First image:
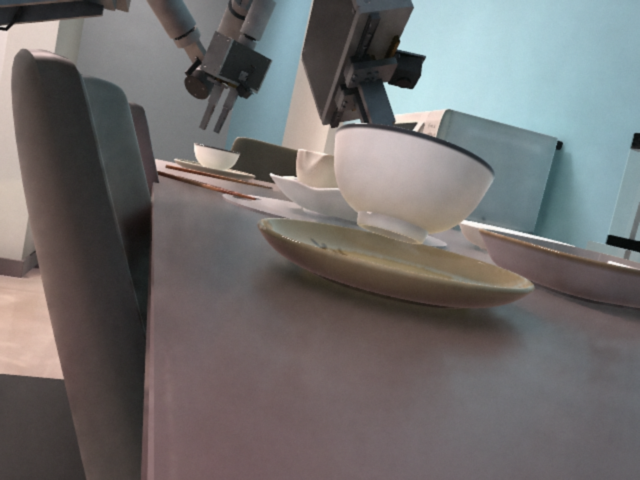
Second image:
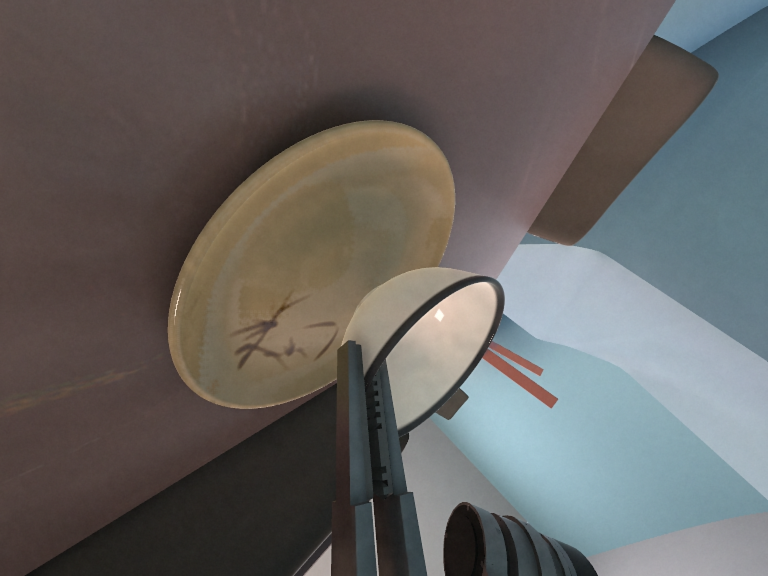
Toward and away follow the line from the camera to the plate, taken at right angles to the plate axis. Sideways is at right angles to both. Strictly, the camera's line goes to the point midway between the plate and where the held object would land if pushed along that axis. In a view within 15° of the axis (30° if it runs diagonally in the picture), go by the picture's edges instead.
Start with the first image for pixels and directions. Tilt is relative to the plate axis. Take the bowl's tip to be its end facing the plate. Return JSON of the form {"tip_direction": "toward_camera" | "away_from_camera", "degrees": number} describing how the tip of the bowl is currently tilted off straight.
{"tip_direction": "toward_camera", "degrees": 11}
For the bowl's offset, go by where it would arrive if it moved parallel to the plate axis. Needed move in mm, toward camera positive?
-18.0 mm
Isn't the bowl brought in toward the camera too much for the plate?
Yes
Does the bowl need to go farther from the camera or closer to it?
Farther from the camera, by 18.0 mm.
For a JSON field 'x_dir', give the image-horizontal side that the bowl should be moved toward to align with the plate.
right
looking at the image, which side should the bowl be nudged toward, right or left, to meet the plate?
right
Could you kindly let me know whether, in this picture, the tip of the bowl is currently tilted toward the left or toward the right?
The tip is tilted toward the left.
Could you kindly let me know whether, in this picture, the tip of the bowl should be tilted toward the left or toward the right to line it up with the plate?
The tip should be tilted toward the right.
